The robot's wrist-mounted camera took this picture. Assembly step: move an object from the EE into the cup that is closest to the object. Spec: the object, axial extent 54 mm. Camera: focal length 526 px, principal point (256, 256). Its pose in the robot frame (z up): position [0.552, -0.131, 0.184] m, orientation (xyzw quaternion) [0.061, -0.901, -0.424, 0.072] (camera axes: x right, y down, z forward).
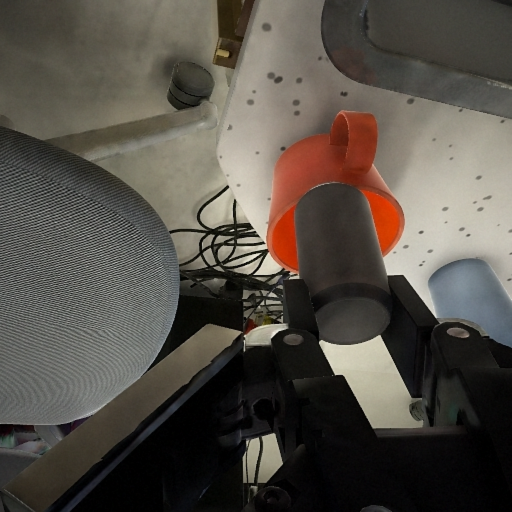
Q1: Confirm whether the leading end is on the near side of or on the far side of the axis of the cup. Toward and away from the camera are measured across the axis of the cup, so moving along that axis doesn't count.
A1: near side
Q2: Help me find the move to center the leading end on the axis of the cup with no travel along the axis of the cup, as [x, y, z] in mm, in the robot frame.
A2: [-10.7, 24.6, 0.0]
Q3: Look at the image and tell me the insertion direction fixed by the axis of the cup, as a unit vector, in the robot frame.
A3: [0.00, 0.00, -1.00]
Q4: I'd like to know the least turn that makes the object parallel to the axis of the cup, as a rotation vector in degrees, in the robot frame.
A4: [-5, -5, 0]
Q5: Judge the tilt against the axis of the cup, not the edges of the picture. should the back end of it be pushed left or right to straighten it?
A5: right
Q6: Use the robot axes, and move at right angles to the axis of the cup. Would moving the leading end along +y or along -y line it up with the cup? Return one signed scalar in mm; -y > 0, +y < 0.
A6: -25
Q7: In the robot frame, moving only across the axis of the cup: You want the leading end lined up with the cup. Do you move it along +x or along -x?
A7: -x
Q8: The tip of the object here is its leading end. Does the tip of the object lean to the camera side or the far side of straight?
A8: It leans to the far side, by 7°.
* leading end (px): (330, 207)
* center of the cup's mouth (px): (335, 236)
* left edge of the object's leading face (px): (297, 214)
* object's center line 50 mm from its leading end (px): (348, 312)
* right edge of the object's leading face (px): (364, 199)
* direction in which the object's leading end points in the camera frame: [-0.01, -0.71, 0.71]
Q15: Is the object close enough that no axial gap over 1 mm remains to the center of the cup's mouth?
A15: no
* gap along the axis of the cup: 8 mm
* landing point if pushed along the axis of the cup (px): (327, 192)
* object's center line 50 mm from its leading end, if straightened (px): (357, 321)
